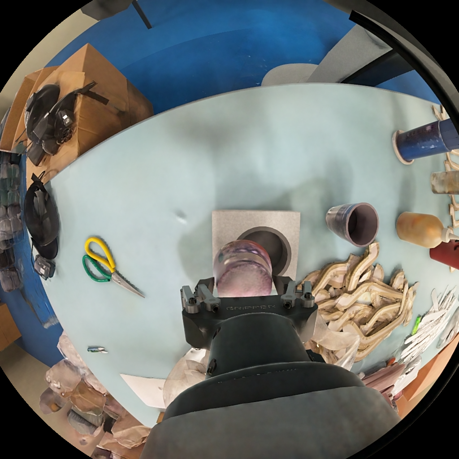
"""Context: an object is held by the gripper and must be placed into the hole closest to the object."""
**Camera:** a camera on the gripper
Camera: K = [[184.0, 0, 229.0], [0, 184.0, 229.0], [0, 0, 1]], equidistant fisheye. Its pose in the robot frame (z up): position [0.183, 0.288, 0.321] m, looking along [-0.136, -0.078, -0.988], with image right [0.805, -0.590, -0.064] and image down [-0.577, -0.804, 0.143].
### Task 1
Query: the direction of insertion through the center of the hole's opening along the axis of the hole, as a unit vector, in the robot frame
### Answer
[0.00, 0.00, -1.00]
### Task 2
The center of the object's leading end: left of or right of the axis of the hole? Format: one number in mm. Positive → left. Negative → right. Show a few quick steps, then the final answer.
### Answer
Leading end at [241, 267], hole at [261, 256]
Gap along the axis ≈ 35.0 mm
Pushed straight in, it lands at [241, 260]
Its miss has a component of 20.1 px left
Scale that way ≈ 0.63 px/mm
Offset = 20.1 / 0.63 = 31.9 mm
So: 31.9
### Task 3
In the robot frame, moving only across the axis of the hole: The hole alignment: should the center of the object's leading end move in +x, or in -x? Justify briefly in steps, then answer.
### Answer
Move right ≈ 32.1 mm, along [0.91, -0.42, 0.00]
Move away from the camera ≈ 0.6 mm, along [-0.42, -0.91, 0.00]
x: 32.1 × 0.91 + 0.6 × -0.42 = 29.0 mm
So: +x
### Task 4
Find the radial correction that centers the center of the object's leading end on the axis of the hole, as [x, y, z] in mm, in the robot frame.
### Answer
[28.9, -14.0, 0.0]
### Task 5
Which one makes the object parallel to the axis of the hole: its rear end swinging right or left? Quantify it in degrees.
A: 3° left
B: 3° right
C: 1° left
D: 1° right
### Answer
A
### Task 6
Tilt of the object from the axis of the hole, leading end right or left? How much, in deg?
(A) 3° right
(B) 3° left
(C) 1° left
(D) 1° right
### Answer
B
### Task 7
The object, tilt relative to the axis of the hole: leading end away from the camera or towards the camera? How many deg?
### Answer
towards, 4°
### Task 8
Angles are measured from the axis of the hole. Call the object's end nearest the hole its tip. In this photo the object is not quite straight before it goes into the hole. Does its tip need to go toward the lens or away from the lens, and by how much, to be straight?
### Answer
Away from the lens, 4°
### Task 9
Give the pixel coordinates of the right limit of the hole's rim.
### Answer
[287, 251]
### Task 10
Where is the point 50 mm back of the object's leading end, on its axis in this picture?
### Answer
[244, 284]
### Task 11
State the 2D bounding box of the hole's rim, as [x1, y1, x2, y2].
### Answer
[235, 230, 287, 281]
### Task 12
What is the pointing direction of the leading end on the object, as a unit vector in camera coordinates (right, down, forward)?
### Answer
[0.01, -0.20, 0.98]
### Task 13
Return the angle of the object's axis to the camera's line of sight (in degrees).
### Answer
24°
